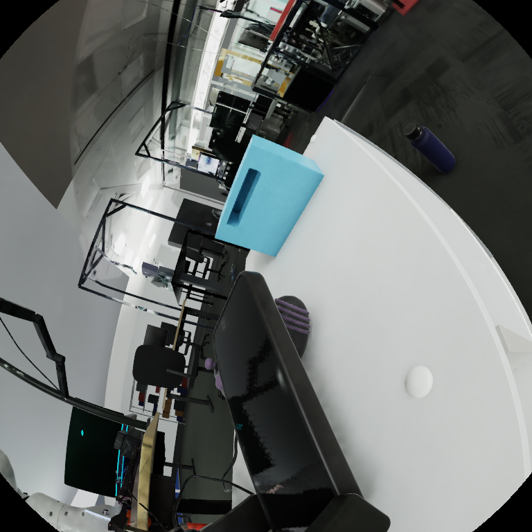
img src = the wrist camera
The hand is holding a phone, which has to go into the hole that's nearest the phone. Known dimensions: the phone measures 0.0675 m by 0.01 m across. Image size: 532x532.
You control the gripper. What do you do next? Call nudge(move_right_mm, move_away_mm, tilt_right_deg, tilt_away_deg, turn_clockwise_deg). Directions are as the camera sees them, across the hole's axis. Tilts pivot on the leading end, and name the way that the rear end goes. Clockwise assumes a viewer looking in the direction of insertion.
nudge(0.0, 0.4, -17, 2, -1)
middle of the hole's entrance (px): [242, 199]
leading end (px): [231, 306]
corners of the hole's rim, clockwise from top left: [249, 167], [262, 172], [237, 227], [226, 224]
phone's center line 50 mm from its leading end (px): [255, 386]
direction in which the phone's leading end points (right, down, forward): [-0.31, -0.66, 0.68]
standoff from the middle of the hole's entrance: 136.2 mm
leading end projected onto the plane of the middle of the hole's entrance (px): [242, 199]
